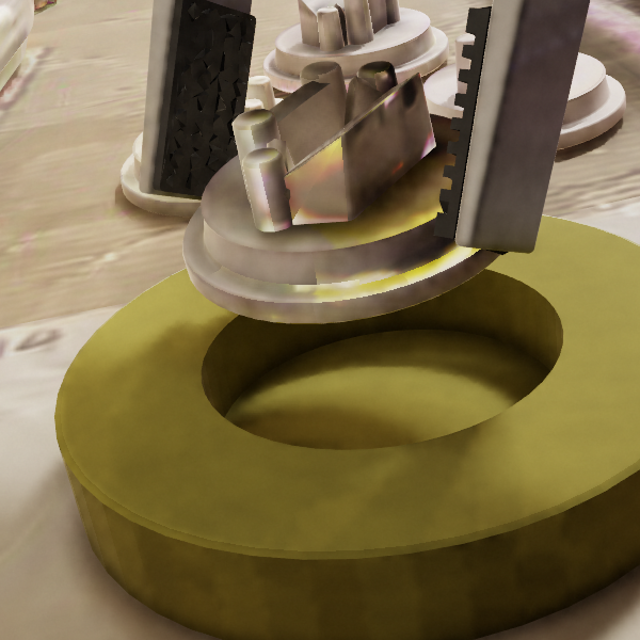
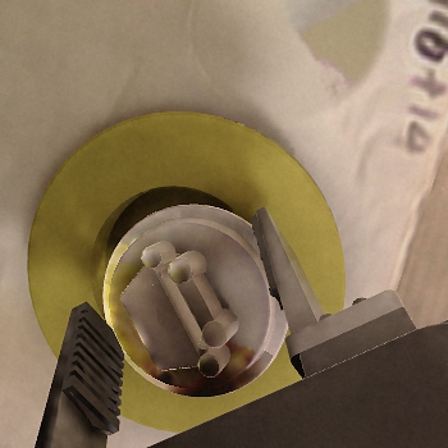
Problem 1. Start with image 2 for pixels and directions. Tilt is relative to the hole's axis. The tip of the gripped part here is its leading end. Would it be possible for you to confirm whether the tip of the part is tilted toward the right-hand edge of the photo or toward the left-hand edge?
It is tilted toward the right-hand edge.
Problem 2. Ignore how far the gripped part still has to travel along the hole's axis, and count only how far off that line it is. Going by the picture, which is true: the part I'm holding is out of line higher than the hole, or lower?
lower
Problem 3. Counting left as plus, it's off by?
-12.3 mm
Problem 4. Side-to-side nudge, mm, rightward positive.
-12.3 mm
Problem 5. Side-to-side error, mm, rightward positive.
12.3 mm
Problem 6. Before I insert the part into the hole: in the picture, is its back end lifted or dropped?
Lifted
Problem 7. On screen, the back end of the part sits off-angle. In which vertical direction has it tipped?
Up
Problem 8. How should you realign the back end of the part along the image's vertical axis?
Tilt it down
